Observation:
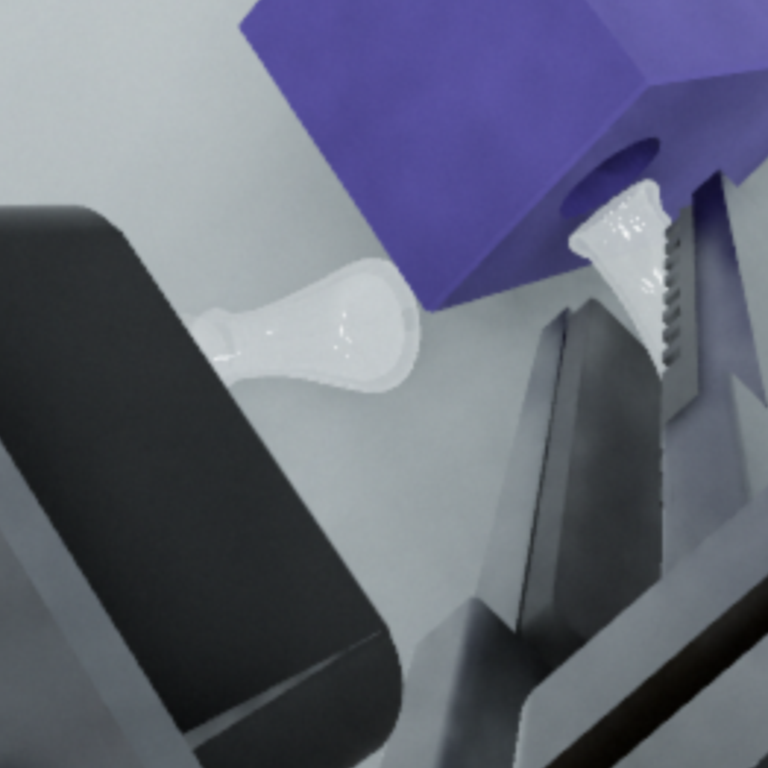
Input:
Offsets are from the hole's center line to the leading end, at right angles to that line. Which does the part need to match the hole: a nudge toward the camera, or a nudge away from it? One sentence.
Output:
It needs a nudge toward the camera.
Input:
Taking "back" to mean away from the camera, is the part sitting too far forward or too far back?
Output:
too far back
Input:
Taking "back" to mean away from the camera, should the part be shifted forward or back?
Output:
forward
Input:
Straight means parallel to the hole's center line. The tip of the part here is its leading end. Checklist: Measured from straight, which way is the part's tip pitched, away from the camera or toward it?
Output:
The tip is pitched 7.0° toward the camera.
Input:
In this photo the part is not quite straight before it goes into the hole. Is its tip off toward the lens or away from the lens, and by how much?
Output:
Toward the lens, 7.0°
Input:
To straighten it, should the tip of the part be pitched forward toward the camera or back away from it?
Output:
The tip should be pitched back away from the camera.
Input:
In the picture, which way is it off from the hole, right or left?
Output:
left
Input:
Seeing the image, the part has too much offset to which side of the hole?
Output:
The left
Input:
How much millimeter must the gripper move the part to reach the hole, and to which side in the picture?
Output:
1.8 mm to the right
